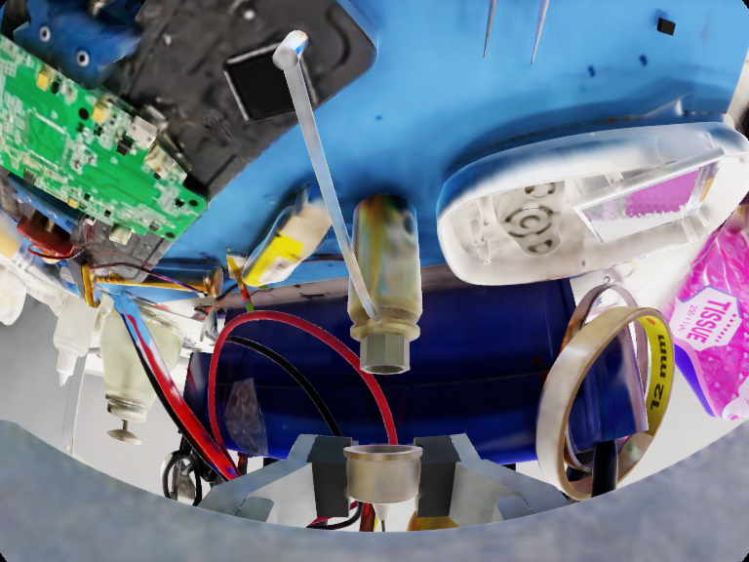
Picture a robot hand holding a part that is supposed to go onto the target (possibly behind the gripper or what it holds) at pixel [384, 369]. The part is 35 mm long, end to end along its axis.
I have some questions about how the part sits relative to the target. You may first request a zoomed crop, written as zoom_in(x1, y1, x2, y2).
zoom_in(190, 252, 500, 562)
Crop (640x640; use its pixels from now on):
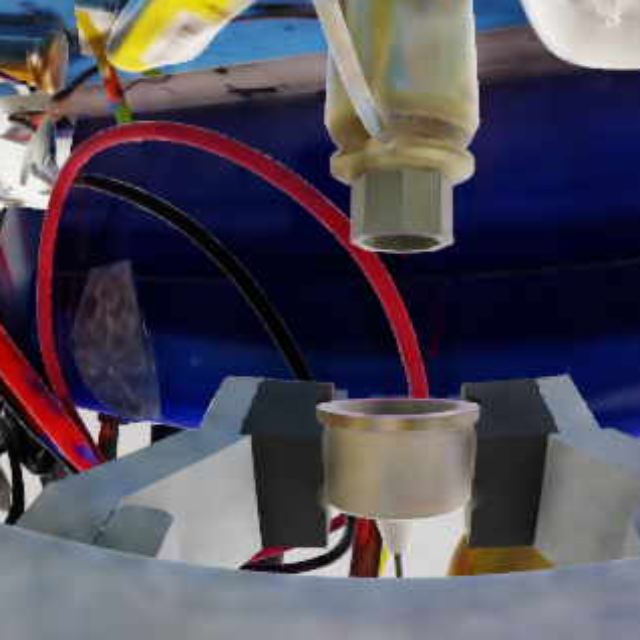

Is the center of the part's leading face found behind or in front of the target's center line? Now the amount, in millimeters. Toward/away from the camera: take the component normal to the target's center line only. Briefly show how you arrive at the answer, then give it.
Leading end at x=398, y=406, target at x=401, y=243
Gap along the axis ≈ 21.8 mm
Pushed straight on, it lands at x=399, y=237
Its miss has a component of 6.2 px toward the viewer
Scale that way ≈ 1.61 px/mm
Offset = 6.2 / 1.61 = 3.9 mm
Answer: 3.9 mm in front

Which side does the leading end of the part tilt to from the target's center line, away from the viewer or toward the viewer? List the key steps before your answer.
Leading end at x=398, y=406
20 mm back along its center line: x=397, y=556
If it were straight, that would be at x=395, y=560
The difference has a component of 3.5 px away from the viewer
At about 2.0 px/mm, that's 3.5 / 2.0 = 1.8 mm
Its rear end leans asin(1.8 / 20) = 5° that way, so its leading end points toward the viewer
Answer: Toward

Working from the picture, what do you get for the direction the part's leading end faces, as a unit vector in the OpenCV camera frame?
[0.00, -0.92, 0.39]
